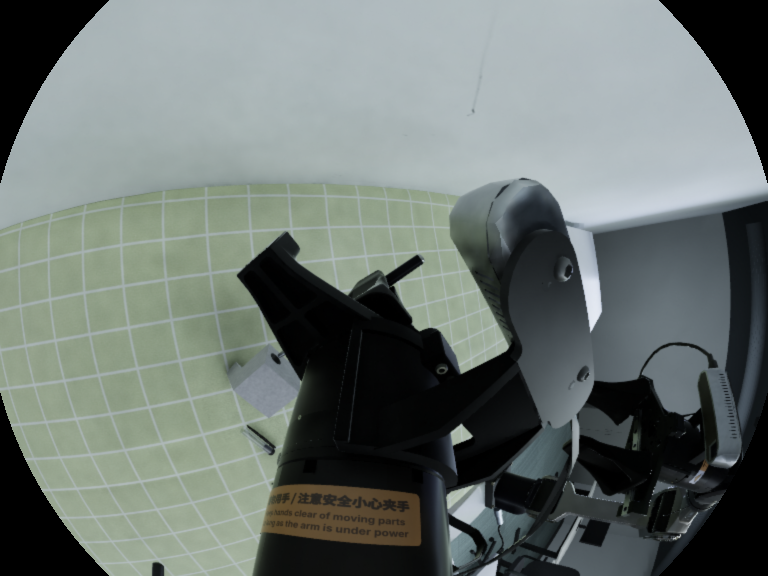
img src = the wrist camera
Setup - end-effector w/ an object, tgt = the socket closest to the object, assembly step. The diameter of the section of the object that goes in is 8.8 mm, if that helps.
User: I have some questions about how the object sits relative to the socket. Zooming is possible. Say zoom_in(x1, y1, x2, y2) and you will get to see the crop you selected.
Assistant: zoom_in(230, 300, 330, 400)
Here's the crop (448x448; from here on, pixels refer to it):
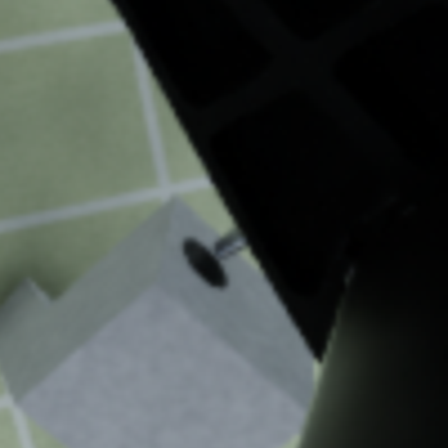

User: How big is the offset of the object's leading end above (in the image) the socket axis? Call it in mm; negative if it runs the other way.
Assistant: 0.0

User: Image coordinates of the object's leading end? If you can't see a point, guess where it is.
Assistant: (218, 252)

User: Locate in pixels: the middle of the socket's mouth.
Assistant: (205, 263)

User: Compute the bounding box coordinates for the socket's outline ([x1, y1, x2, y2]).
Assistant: [184, 240, 225, 287]

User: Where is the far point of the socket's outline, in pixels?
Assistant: (213, 256)

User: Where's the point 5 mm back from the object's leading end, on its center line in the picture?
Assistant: (238, 238)

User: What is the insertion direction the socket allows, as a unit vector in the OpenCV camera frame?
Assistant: [-0.77, 0.64, -0.05]

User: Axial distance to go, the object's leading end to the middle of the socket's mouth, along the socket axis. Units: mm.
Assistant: 3.6 mm

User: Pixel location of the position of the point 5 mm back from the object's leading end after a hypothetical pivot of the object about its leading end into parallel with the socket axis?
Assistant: (237, 235)

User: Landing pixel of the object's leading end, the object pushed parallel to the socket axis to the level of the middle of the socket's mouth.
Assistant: (204, 264)
